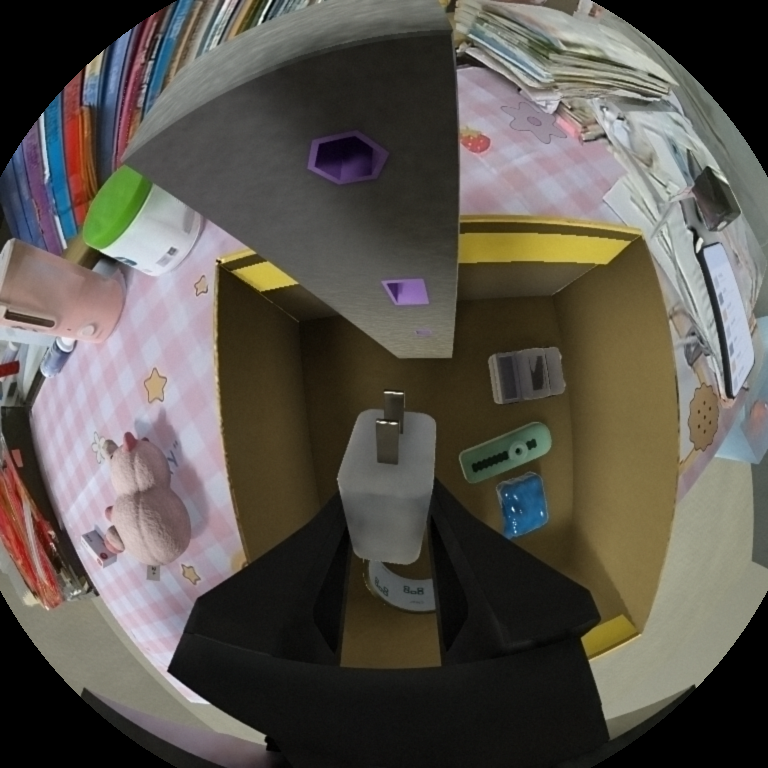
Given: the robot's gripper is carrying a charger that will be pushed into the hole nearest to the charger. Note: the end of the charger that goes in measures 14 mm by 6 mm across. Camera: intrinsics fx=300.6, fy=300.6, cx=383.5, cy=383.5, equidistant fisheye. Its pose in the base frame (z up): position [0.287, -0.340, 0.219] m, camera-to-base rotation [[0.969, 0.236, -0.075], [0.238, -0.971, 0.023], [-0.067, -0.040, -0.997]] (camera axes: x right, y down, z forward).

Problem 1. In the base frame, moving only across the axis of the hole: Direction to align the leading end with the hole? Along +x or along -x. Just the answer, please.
+x

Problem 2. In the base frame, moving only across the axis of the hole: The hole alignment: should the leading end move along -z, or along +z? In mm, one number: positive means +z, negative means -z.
2.6

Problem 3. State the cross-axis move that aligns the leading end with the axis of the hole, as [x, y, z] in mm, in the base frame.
[4.1, 1.0, 2.6]

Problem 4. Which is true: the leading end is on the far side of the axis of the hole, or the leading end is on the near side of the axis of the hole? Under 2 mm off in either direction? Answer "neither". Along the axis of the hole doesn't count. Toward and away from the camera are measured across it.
far side

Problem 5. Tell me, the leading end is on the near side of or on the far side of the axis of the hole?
far side

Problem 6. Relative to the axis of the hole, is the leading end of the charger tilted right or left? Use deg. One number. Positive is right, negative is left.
0

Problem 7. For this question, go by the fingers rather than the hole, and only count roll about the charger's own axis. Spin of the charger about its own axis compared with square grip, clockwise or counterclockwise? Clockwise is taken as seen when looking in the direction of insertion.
counterclockwise

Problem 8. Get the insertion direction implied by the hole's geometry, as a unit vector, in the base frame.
[-0.23, 0.97, 0.00]

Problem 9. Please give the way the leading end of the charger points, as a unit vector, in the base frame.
[-0.17, 0.78, 0.60]

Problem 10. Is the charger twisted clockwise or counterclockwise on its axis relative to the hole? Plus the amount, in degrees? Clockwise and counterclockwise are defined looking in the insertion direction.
clockwise, 3°

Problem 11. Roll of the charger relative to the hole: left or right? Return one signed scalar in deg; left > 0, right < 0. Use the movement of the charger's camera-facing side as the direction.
-3

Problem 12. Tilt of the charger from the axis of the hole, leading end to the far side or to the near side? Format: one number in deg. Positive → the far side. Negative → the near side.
-37

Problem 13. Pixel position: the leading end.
[391, 404]

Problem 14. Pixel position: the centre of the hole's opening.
[407, 293]

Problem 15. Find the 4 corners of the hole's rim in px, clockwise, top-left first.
[386, 283], [420, 281], [425, 302], [397, 303]

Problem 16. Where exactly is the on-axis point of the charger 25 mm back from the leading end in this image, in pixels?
[390, 466]

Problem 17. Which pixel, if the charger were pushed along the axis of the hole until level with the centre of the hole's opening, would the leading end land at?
[392, 296]

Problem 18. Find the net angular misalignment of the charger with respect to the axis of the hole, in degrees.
37°
